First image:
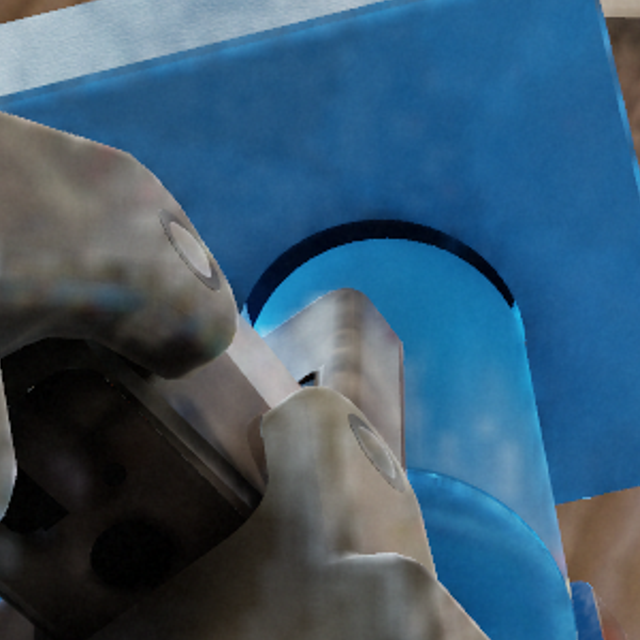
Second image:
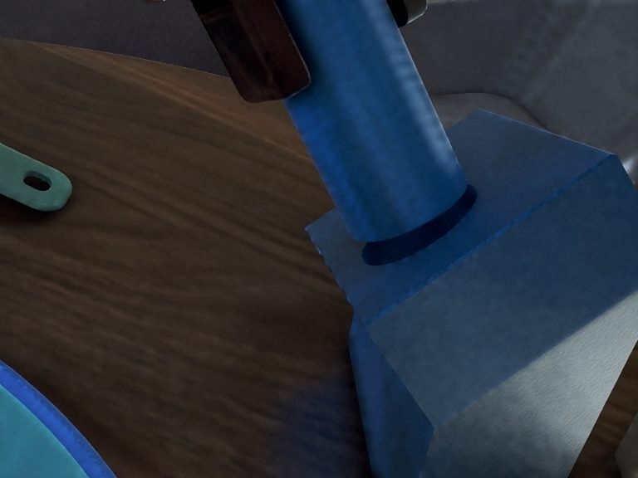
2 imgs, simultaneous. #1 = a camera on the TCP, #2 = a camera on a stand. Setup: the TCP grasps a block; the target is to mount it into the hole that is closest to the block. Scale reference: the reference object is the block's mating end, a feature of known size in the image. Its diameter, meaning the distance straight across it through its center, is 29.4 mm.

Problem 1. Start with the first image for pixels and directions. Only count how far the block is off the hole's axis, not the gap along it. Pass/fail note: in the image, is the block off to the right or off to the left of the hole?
Off to the right
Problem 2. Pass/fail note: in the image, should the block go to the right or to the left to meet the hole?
To the left
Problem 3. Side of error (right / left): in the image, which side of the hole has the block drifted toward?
Right
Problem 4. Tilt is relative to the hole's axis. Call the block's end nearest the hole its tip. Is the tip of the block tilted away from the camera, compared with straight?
Yes
